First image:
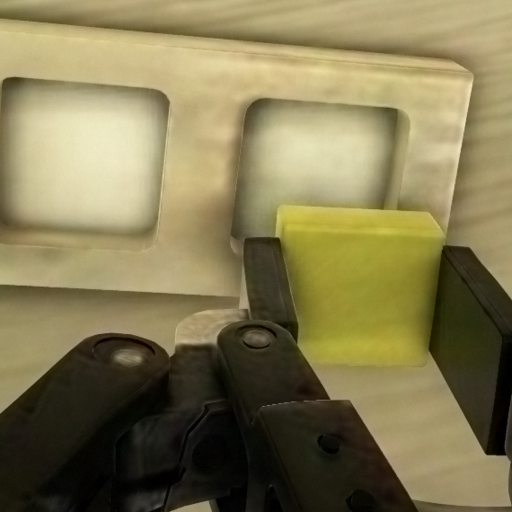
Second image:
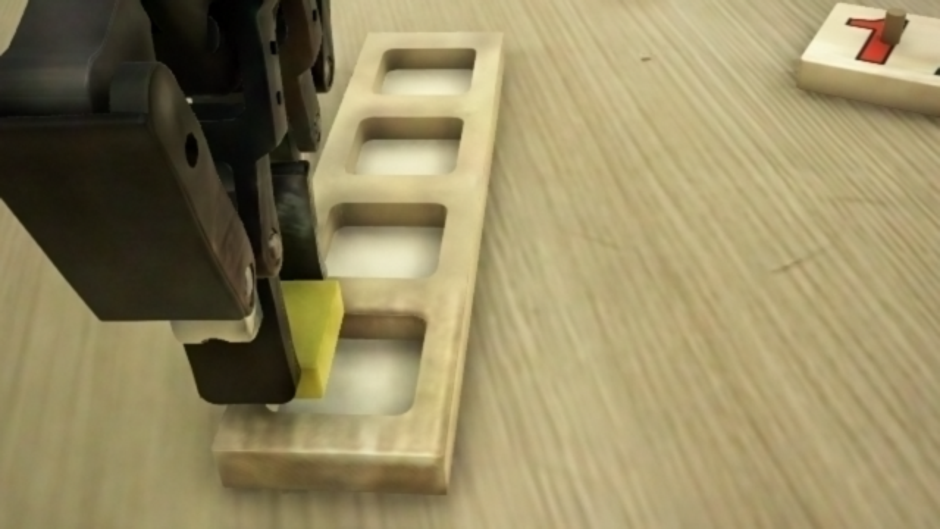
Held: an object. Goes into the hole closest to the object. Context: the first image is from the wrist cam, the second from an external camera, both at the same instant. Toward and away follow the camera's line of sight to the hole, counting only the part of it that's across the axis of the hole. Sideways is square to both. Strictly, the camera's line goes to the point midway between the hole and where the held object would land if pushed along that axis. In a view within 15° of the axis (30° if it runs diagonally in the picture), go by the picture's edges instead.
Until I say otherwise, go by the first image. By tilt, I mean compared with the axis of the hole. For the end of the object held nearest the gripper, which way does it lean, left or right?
left

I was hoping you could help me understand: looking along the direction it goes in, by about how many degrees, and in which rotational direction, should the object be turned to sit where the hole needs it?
2° clockwise

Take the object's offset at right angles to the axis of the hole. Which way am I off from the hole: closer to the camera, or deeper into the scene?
Deeper into the scene.

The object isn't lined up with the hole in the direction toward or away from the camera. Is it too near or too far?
Too far

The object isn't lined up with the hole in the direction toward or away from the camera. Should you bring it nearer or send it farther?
Nearer
